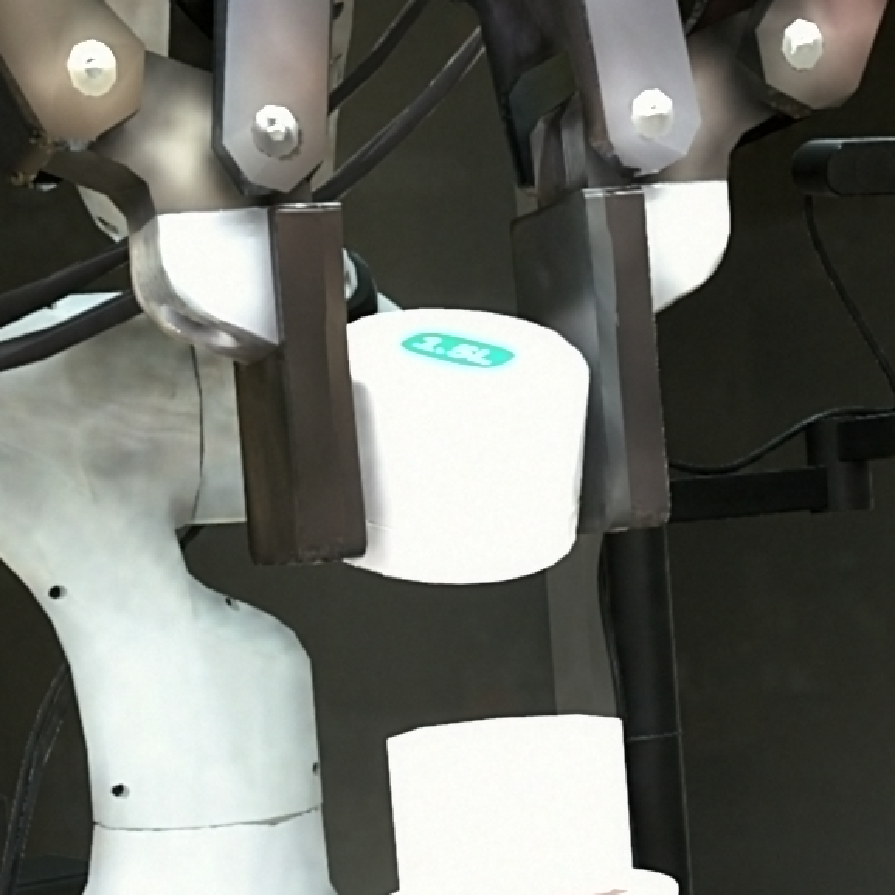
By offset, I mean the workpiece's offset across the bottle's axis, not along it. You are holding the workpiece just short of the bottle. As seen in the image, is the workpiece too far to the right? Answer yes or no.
No
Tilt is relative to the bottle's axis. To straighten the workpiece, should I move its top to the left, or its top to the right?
Top to the left
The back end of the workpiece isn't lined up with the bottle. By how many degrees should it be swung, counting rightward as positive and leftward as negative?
-9°
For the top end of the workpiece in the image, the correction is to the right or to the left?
left
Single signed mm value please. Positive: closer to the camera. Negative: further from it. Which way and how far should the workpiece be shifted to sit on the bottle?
14.1
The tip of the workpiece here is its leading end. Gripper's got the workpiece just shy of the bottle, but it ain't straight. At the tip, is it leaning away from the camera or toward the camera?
Away
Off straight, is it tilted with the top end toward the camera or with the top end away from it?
Top toward
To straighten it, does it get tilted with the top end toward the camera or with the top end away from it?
Top away
